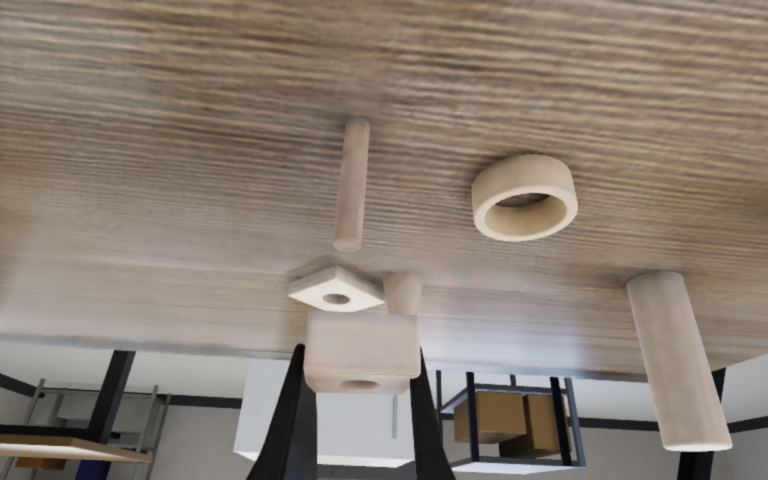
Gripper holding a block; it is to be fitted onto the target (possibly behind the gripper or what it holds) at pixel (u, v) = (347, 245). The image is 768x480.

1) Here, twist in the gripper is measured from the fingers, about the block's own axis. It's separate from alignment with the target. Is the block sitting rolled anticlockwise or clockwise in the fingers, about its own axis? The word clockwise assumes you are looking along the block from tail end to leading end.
clockwise
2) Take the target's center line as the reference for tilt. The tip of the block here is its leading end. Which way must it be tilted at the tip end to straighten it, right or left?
right
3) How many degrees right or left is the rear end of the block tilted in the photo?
2° right.
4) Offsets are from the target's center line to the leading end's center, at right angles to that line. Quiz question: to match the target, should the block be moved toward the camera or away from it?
Toward it
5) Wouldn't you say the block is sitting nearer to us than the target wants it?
No
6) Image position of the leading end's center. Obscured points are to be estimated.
(360, 329)
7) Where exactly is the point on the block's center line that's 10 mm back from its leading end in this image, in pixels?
(359, 363)
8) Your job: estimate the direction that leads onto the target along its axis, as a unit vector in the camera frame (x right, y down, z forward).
[0.03, -0.87, 0.50]
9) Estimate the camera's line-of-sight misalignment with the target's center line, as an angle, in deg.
61
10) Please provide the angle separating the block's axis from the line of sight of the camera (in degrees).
72
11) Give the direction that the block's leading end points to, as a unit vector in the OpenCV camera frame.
[0.00, -0.87, 0.49]
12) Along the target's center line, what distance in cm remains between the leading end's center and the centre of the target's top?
2.40 cm
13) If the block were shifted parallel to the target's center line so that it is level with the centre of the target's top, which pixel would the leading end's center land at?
(365, 256)
